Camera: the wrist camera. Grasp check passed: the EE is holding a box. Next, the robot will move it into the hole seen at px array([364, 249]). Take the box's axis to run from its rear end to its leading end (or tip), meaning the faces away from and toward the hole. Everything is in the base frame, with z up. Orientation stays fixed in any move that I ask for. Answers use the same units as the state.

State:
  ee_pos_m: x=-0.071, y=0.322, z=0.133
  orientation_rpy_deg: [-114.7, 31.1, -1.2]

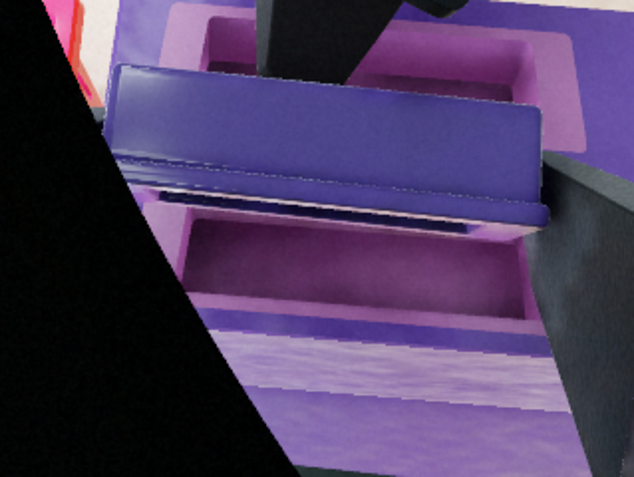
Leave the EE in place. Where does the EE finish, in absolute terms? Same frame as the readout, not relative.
x=-0.071, y=0.322, z=0.133

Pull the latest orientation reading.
[-114.7, 31.1, -1.2]
